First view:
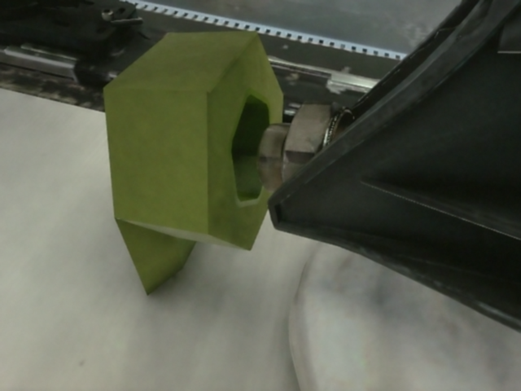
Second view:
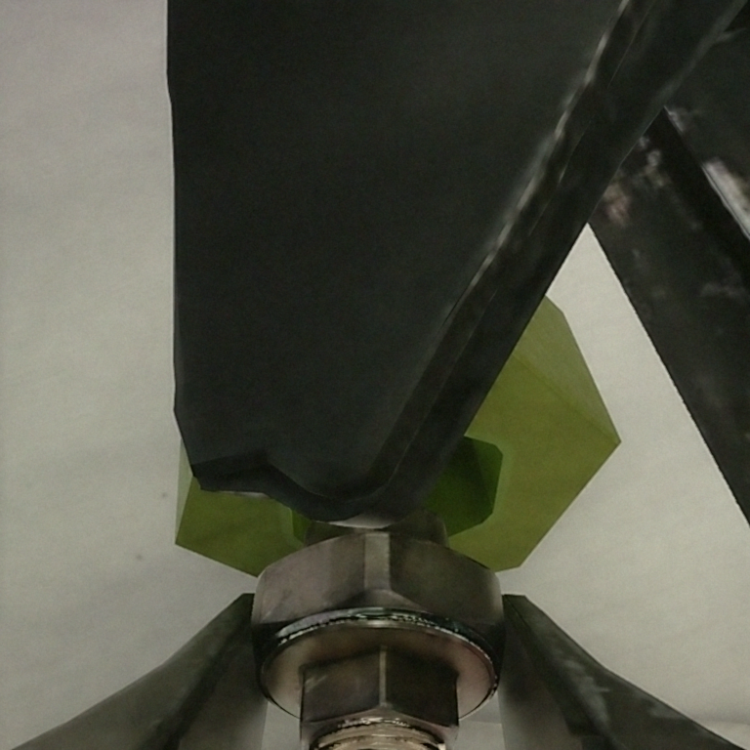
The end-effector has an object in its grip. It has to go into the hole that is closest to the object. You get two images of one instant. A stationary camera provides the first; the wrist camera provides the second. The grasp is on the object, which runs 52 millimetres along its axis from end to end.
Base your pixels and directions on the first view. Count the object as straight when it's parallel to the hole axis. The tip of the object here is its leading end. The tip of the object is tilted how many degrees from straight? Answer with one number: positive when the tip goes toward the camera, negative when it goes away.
-9°
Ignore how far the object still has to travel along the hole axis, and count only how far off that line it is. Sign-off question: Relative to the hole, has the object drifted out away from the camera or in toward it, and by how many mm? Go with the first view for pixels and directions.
In toward the camera, 4 mm
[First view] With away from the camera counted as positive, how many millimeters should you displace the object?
4 mm
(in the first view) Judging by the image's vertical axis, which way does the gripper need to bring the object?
Up
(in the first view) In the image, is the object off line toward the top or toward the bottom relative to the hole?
Toward the bottom
